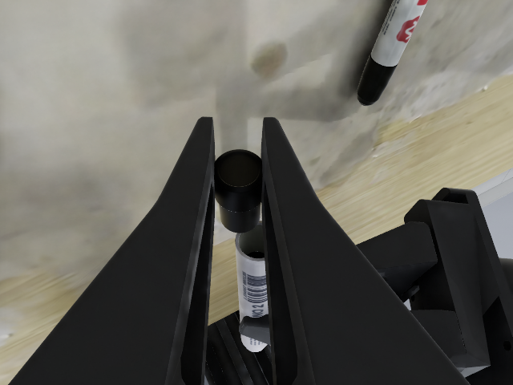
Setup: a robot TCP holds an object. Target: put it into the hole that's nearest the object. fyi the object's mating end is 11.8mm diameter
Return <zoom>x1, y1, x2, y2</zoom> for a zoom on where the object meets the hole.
<zoom>170, 120, 340, 290</zoom>
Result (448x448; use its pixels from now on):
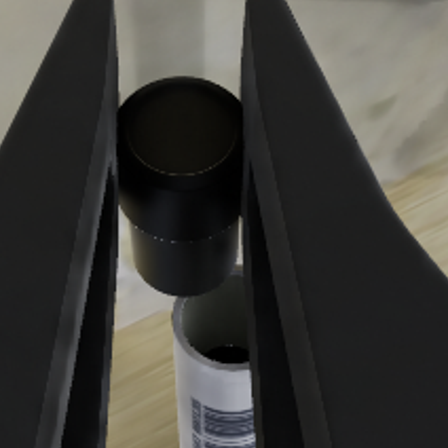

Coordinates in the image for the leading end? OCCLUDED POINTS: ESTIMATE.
(185, 252)

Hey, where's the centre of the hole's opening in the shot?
(232, 315)

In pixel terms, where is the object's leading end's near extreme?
(185, 300)

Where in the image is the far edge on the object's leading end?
(185, 207)

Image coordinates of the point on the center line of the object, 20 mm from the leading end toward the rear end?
(182, 151)

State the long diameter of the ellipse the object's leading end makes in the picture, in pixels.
106 px

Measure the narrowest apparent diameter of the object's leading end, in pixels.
92 px

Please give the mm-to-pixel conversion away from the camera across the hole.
7.7

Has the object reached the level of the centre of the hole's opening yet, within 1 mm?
no

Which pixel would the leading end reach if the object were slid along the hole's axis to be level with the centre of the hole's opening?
(186, 290)

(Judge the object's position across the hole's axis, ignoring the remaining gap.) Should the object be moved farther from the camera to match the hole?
No

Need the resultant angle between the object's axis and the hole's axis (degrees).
2°
